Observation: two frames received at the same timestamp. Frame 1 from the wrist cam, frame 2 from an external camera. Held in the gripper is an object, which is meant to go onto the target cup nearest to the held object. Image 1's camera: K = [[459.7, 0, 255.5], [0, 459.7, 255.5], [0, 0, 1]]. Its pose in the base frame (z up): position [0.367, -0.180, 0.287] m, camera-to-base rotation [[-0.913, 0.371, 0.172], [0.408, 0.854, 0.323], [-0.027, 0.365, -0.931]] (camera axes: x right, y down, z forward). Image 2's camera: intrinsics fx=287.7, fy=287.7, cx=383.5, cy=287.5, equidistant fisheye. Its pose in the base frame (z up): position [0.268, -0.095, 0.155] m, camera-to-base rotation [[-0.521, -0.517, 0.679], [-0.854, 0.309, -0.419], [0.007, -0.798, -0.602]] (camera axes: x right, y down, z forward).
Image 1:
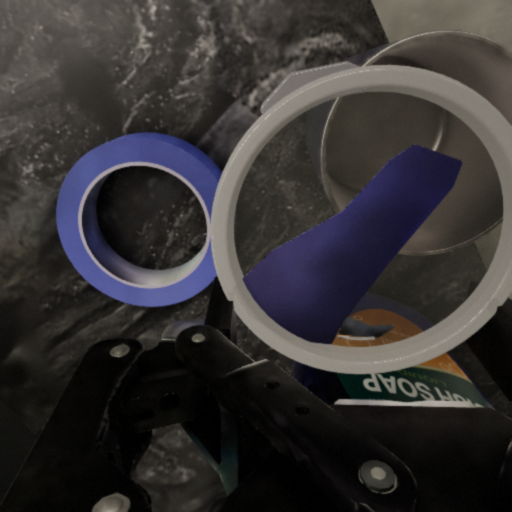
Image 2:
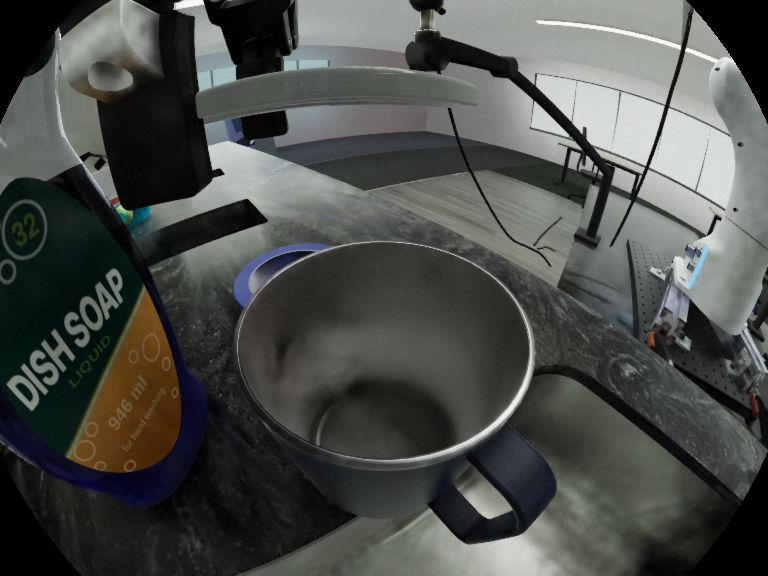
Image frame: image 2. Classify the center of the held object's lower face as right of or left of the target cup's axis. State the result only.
Left

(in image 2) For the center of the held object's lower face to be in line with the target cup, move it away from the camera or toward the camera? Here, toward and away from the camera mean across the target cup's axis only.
Toward

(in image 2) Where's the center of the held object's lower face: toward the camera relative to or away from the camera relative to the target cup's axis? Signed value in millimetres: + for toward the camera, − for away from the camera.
-37

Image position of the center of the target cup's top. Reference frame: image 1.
(431, 152)

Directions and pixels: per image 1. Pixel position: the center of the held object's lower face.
(359, 236)

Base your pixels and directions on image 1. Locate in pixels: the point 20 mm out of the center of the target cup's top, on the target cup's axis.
(450, 161)

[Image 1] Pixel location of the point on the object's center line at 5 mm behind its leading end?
(362, 242)

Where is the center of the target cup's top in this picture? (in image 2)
(384, 312)

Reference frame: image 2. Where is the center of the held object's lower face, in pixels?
(317, 106)

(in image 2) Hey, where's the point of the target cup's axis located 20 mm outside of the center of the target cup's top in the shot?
(385, 250)

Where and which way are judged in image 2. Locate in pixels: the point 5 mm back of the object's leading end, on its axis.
(317, 91)

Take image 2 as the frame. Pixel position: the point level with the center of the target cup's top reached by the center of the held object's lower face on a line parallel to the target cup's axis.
(328, 251)

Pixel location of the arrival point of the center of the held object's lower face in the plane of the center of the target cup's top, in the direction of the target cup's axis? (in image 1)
(335, 193)
